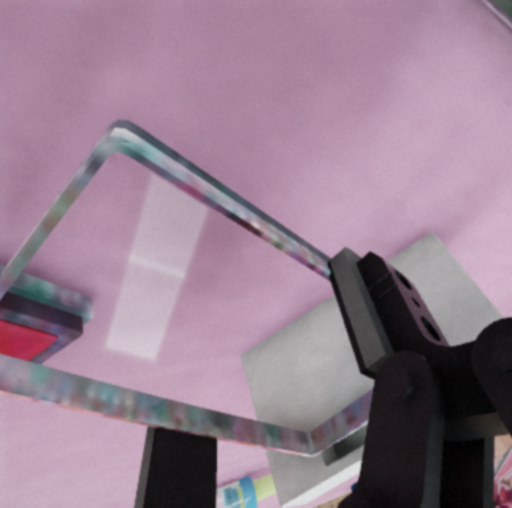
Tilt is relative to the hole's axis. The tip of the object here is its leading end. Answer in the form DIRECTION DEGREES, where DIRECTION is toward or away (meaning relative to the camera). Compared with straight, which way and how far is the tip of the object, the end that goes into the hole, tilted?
toward 17
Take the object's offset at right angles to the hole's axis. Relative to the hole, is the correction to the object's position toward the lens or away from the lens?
Toward the lens
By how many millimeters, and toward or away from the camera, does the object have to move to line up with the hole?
3 mm toward the camera.
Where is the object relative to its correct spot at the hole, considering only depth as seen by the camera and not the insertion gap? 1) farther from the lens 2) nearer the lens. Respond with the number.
1
